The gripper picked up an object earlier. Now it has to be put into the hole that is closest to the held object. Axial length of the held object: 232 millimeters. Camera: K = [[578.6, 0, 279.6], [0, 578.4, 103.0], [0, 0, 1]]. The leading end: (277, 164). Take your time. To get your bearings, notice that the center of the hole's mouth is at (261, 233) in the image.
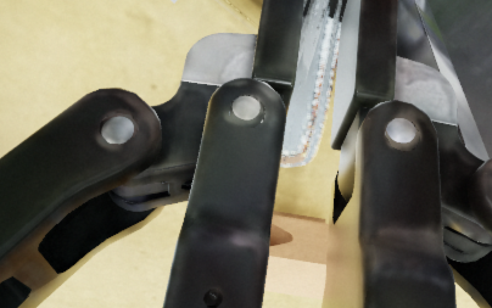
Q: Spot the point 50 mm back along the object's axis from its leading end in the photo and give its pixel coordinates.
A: (308, 49)

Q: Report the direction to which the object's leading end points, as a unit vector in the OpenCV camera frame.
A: [-0.15, 0.63, 0.76]

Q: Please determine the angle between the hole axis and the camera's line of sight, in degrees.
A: 28°

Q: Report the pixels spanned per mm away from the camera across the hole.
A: 2.7

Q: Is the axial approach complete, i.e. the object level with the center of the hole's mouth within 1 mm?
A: no

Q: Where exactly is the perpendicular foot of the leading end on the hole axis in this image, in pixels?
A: (276, 183)

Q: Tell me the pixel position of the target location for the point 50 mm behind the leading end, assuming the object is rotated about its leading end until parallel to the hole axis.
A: (309, 48)

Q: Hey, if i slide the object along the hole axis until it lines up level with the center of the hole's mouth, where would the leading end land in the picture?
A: (263, 215)

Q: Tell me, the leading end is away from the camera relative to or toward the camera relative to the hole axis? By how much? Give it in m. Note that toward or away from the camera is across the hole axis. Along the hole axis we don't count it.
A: away, 0.0068 m

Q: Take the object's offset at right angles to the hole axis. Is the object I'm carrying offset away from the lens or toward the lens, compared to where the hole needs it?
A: It's offset away from the lens.
